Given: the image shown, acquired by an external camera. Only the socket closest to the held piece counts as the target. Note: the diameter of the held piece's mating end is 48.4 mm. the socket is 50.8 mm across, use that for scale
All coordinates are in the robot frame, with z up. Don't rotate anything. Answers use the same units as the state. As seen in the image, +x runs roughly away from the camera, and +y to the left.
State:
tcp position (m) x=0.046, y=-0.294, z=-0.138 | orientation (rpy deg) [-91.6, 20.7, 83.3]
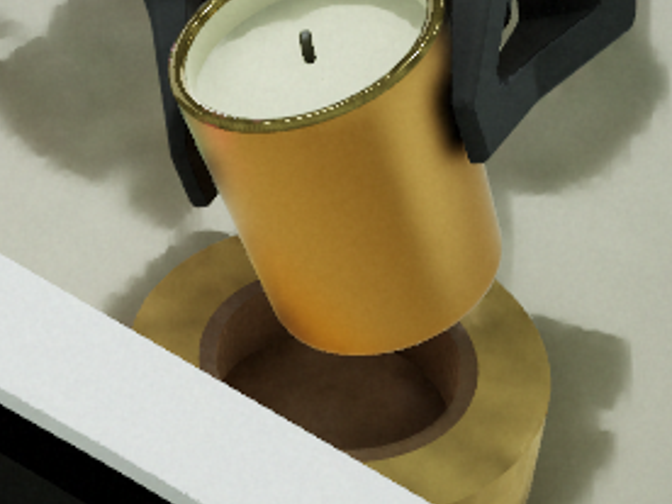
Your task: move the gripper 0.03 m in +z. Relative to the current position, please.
x=0.000, y=0.000, z=0.030
